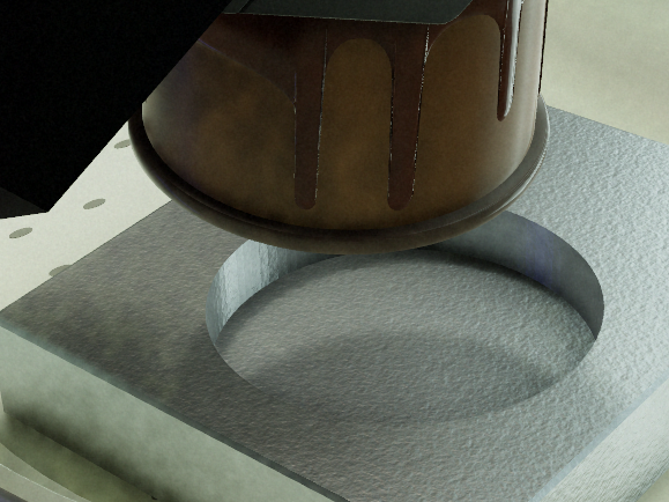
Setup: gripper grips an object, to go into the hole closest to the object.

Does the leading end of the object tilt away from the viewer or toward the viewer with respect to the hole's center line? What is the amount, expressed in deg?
5.3 deg away

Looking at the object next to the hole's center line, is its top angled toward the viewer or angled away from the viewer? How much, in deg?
5.3 deg toward

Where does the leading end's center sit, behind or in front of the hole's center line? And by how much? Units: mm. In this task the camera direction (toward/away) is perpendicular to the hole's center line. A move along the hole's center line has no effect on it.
3.4 mm in front

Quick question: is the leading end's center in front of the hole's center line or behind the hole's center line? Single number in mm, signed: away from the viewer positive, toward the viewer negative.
-3.4

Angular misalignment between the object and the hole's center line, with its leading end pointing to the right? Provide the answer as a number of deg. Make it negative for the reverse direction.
-4.8

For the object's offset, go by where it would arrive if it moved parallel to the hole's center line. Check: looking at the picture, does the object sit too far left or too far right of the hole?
Too far left

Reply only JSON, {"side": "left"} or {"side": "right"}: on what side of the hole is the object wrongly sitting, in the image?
{"side": "left"}
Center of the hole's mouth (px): (402, 299)
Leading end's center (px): (336, 126)
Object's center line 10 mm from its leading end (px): (340, 70)
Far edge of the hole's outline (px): (397, 194)
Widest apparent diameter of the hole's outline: 399 px
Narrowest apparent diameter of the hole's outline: 229 px
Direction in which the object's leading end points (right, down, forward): [0.00, 0.74, 0.67]
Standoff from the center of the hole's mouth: 34.6 mm
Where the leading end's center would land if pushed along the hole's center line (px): (343, 313)
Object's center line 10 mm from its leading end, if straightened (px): (334, 66)
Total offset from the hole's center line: 10.1 mm
